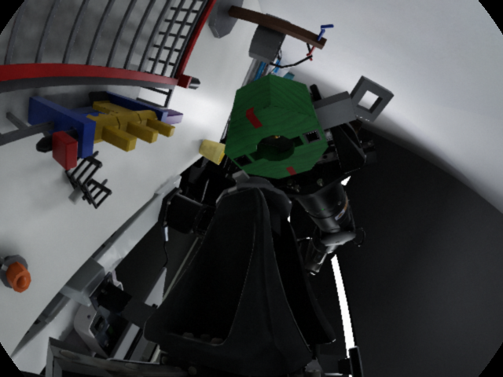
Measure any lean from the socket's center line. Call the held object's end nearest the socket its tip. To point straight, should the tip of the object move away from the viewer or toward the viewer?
toward
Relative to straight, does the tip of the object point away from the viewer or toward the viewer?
away
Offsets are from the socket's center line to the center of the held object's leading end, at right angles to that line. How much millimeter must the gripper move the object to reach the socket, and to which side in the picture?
13.2 mm to the right
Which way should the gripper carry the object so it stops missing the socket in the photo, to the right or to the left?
It should carry it to the right.
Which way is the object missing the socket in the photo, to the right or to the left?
It's missing it to the left.
